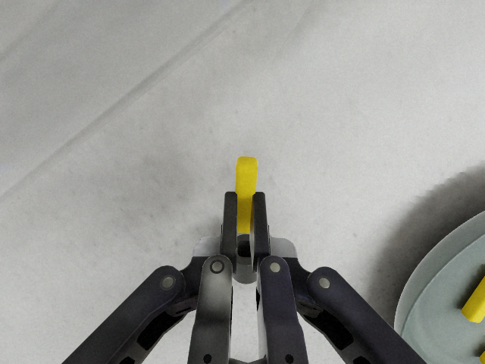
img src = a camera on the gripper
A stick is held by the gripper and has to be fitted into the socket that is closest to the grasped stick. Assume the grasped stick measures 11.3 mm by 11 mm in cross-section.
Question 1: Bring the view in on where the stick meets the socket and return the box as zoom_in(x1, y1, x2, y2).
zoom_in(160, 140, 300, 280)
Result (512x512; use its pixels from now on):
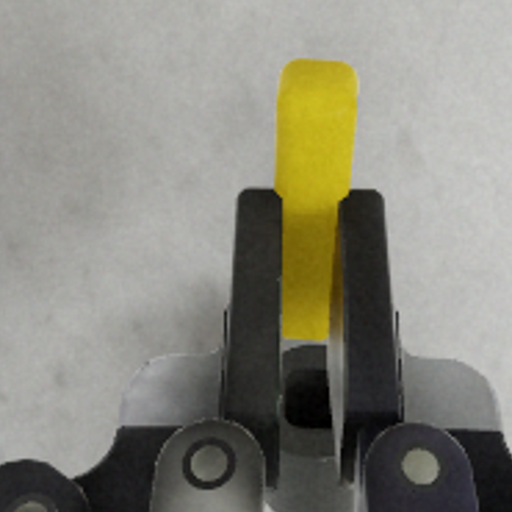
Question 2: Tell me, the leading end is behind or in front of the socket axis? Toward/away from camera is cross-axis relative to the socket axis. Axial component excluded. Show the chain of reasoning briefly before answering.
Leading end at [304, 320], socket at [317, 397]
Gap along the axis ≈ 28.6 mm
Pushed straight in, it lands at [302, 412]
Its miss has a component of 15.1 px toward the viewer
Scale that way ≈ 4.47 px/mm
Offset = 15.1 / 4.47 = 3.4 mm
=> in front
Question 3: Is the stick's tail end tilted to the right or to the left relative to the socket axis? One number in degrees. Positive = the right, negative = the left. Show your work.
Leading end at [304, 320]
50 mm back along its center line: [317, 91]
If it were straight, that would be at [309, 87]
The difference has a component of 8.2 px to the right
At about 7.38 px/mm, that's 8.2 / 7.38 = 1.1 mm
Its tail end leans asin(1.1 / 50) = 1° that way, so its leading end points to the left
=> 1
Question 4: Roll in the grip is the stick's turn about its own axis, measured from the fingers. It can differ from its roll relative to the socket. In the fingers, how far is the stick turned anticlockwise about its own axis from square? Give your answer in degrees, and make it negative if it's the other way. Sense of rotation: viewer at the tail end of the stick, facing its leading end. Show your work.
Across its leading end, its midline runs from [275, 317] to [333, 322]
Square in the fingers, that would run from [275, 319] to [333, 320]
So it's rolled about 4° clockwise
=> -4
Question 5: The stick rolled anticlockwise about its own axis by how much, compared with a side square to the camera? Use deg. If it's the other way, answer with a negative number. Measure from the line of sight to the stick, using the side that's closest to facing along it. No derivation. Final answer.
-1
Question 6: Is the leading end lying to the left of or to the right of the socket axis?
left
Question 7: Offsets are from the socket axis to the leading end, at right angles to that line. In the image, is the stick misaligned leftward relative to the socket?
Yes
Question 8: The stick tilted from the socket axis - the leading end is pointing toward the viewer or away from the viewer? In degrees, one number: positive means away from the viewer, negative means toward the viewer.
1
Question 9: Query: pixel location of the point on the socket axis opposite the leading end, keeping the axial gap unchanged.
[321, 305]
